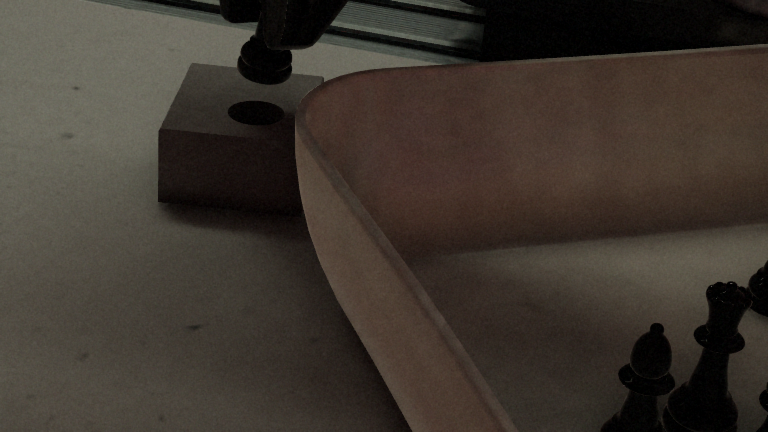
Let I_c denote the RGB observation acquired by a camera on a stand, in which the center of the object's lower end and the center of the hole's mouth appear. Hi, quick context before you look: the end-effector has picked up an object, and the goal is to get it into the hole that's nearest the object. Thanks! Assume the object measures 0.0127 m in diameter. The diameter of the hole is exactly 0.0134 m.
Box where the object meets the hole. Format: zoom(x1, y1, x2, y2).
zoom(210, 40, 320, 150)
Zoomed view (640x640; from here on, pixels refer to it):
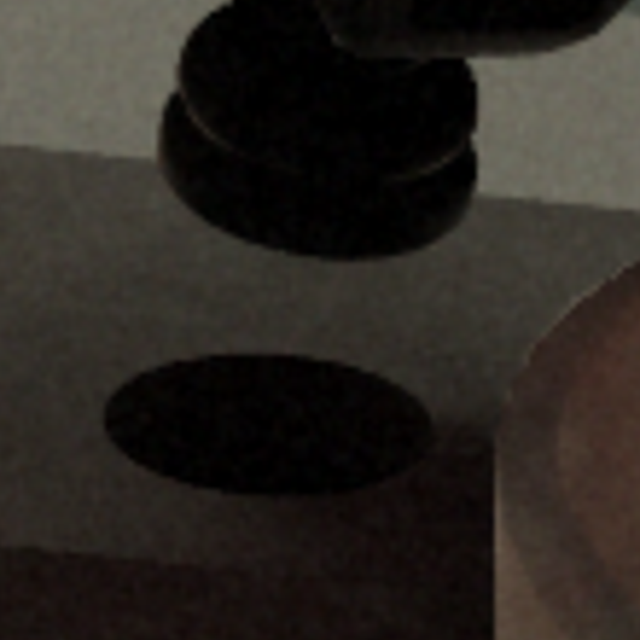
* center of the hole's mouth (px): [269, 423]
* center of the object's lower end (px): [313, 185]
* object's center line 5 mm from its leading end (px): [330, 75]
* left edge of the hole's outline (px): [102, 415]
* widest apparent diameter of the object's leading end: 319 px
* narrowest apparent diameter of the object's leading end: 155 px
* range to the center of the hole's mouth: 33.8 cm
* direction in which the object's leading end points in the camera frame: [-0.19, 0.81, 0.56]
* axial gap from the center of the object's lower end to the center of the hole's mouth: 10 mm
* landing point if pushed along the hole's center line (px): [302, 409]

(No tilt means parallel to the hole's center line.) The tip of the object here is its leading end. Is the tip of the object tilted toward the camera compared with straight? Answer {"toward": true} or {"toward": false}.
{"toward": false}

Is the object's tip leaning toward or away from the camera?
It's leaning away from the camera.

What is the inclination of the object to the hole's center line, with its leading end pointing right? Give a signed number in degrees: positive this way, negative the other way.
-6
